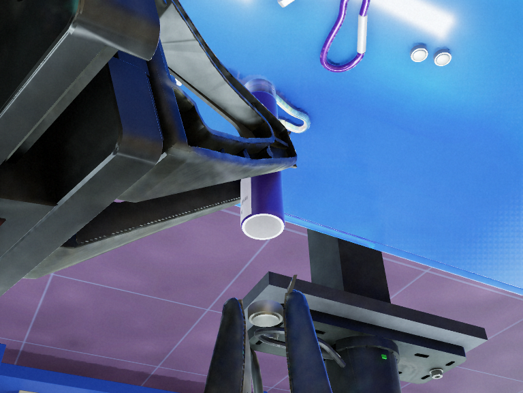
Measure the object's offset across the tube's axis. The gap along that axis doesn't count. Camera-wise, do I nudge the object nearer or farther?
farther

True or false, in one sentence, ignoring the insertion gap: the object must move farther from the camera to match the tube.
True, it must move farther from the camera.

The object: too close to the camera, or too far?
Too close
